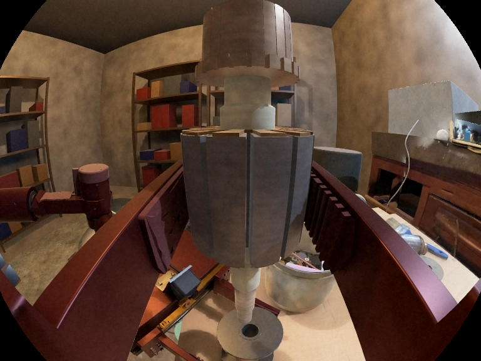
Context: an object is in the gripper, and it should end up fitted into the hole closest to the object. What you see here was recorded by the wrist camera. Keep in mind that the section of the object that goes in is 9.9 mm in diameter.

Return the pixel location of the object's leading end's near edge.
[244, 324]

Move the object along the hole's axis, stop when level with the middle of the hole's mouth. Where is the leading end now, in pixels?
[243, 335]

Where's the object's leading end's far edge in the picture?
[244, 312]

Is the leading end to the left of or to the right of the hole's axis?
Left

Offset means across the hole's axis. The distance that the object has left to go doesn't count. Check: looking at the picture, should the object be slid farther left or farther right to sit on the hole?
Farther right

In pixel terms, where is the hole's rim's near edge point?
[249, 337]

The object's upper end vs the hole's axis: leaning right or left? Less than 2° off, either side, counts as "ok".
ok

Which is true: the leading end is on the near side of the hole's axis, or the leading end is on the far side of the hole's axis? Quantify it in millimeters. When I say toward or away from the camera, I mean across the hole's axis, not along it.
Near side, 5.1 mm

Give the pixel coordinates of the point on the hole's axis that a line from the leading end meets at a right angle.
[251, 313]

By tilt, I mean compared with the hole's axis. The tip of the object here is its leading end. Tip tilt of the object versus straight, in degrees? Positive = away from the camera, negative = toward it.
+4°

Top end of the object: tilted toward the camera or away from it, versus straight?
Toward

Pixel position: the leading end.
[244, 318]

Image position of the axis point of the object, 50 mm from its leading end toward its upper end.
[245, 275]
